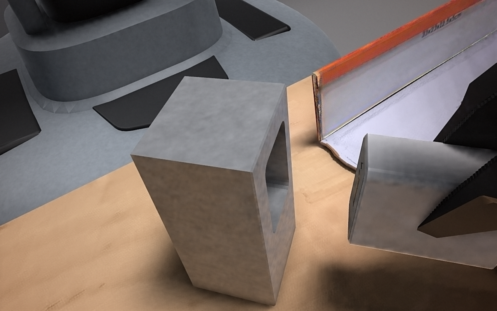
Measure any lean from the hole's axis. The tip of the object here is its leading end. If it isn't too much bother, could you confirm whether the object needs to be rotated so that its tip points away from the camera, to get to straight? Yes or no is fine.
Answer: Yes
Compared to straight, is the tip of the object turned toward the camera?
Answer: Yes
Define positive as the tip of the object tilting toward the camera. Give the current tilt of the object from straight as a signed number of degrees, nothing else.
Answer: 7
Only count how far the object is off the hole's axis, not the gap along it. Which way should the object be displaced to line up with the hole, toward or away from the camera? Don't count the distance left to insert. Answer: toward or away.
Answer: toward
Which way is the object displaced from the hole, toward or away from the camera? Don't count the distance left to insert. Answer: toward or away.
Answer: away
